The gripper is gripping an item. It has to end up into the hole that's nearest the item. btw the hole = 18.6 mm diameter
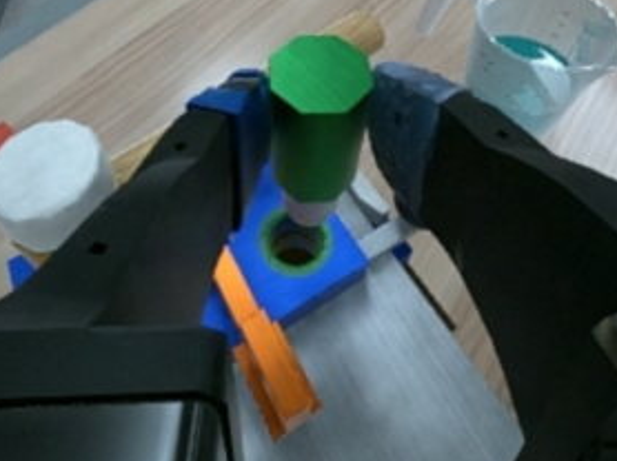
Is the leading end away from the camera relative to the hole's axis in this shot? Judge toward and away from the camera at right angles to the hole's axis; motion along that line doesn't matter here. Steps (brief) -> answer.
Leading end at [309, 204], hole at [295, 238]
Gap along the axis ≈ 33.1 mm
Pushed straight in, it lands at [307, 247]
Its miss has a component of 8.9 px toward the camera
Scale that way ≈ 2.78 px/mm
Offset = 8.9 / 2.78 = 3.2 mm
So: No
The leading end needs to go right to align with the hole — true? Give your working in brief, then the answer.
Leading end at [309, 204], hole at [295, 238]
Gap along the axis ≈ 33.1 mm
Pushed straight in, it lands at [307, 247]
Its miss has a component of 12.6 px right
Scale that way ≈ 2.82 px/mm
Offset = 12.6 / 2.82 = 4.5 mm
So: No
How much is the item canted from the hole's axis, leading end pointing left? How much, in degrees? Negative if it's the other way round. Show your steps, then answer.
Leading end at [309, 204]
50 mm back along its center line: [317, 108]
If it were straight, that would be at [314, 104]
The difference has a component of 3.0 px right
At about 4.26 px/mm, that's 3.0 / 4.26 = 0.7 mm
Its top leans asin(0.7 / 50) = 1° that way, so its leading end points left
So: +1
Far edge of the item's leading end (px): [310, 181]
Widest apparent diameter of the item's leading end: 49 px
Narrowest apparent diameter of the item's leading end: 46 px
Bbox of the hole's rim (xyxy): [267, 212, 322, 266]
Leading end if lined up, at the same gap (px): [295, 193]
